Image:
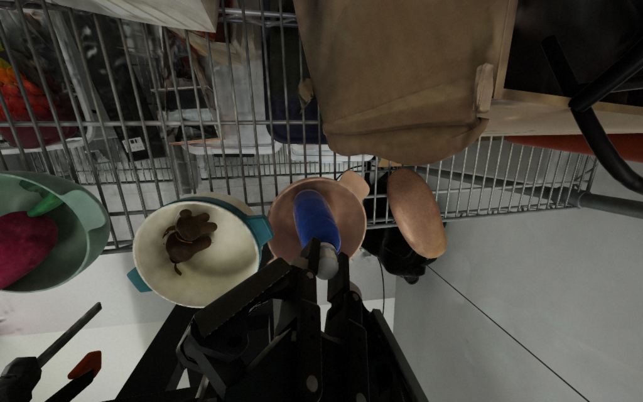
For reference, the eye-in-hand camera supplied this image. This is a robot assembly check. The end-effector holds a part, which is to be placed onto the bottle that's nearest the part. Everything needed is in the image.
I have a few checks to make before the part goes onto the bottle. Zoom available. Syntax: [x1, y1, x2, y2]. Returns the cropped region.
[270, 200, 370, 300]
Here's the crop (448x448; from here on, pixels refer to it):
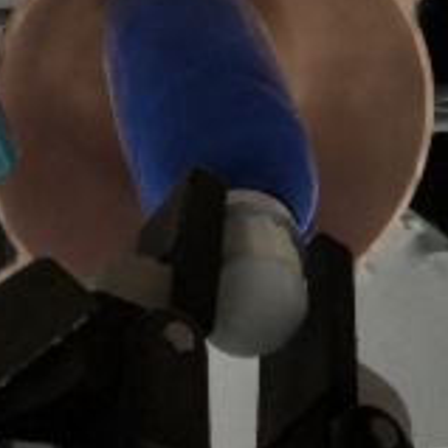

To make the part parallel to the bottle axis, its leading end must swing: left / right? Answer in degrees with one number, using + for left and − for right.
2

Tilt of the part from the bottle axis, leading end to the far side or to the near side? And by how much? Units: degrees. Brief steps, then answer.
Leading end at [237, 248]
20 mm back along its center line: [251, 295]
If it were straight, that would be at [259, 304]
The difference has a component of 10.6 px to the near side
At about 4.91 px/mm, that's 10.6 / 4.91 = 2.2 mm
Its rear end leans asin(2.2 / 20) = 6° that way, so its leading end points to the far side
Final answer: 6 degrees to the far side
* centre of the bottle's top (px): [252, 231]
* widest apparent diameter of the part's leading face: 127 px
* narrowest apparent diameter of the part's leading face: 115 px
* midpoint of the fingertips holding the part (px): [247, 236]
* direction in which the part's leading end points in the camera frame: [-0.11, -0.17, 0.98]
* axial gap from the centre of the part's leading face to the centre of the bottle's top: 4.5 mm
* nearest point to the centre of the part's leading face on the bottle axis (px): [256, 242]
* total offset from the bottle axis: 3.9 mm
